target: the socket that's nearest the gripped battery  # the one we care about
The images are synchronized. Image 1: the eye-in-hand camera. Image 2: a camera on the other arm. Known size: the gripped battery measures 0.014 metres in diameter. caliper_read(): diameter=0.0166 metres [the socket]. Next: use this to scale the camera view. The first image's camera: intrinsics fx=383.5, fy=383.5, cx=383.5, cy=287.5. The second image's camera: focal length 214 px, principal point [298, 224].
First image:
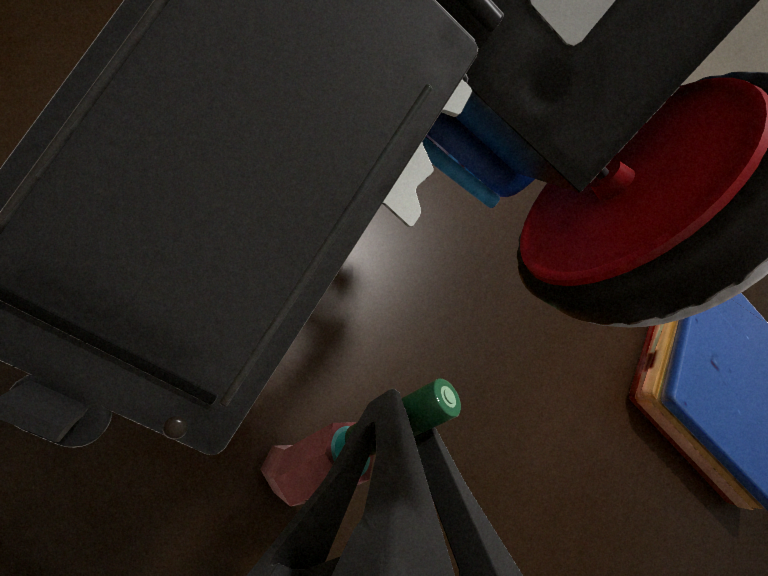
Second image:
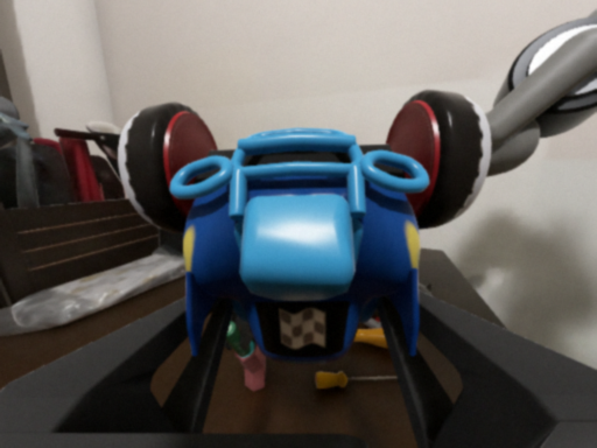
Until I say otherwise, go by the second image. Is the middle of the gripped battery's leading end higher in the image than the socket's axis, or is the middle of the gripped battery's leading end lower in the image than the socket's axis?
Lower
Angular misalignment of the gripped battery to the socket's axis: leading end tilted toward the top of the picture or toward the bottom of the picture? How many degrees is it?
1° up
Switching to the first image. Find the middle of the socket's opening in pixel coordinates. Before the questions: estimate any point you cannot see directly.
[351, 451]
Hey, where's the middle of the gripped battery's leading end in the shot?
[357, 442]
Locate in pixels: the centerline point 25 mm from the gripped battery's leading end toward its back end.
[399, 421]
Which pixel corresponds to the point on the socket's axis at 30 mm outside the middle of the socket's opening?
[402, 426]
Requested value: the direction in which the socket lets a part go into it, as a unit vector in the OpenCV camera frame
[-0.67, 0.52, 0.53]
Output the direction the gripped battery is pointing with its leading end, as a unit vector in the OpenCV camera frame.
[-0.68, 0.53, 0.51]
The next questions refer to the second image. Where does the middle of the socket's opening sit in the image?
[245, 347]
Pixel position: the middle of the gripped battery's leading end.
[244, 349]
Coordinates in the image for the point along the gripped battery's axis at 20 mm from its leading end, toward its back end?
[238, 341]
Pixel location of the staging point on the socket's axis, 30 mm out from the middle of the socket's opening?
[237, 334]
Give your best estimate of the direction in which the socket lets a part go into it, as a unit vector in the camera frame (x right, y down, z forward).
[0.14, 0.78, 0.61]
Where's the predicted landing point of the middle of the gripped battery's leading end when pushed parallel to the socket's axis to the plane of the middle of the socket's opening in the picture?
[244, 350]
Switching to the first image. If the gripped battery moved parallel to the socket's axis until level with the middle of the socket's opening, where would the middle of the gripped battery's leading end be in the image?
[354, 444]
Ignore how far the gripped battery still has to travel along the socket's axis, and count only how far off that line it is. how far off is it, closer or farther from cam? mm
farther, 2.8 mm
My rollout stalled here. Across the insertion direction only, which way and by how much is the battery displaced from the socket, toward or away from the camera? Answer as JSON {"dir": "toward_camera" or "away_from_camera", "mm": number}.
{"dir": "away_from_camera", "mm": 2.8}
